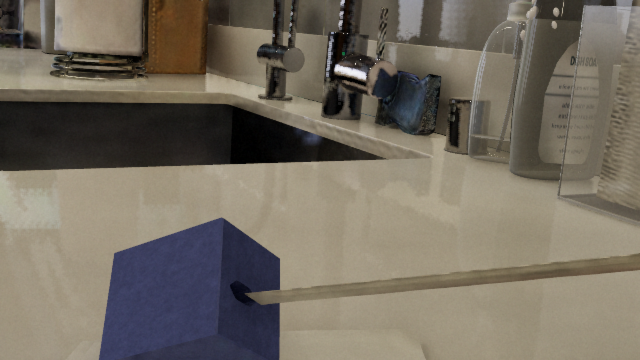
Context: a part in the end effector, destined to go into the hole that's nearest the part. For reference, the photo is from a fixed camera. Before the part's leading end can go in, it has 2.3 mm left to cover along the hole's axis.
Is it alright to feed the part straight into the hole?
Not yet. Swing the part's tail end 8° up in the image and 2° away from the camera, pivoting on its leading end. Shift the part 2.2 mm up in the image. Then slide it straight in.
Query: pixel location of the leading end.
(253, 299)
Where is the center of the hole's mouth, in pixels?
(243, 293)
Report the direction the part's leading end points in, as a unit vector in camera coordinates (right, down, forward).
[-0.88, 0.15, 0.45]
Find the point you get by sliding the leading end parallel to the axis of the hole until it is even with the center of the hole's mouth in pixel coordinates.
(246, 301)
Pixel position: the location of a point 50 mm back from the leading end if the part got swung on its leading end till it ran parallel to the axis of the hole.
(418, 254)
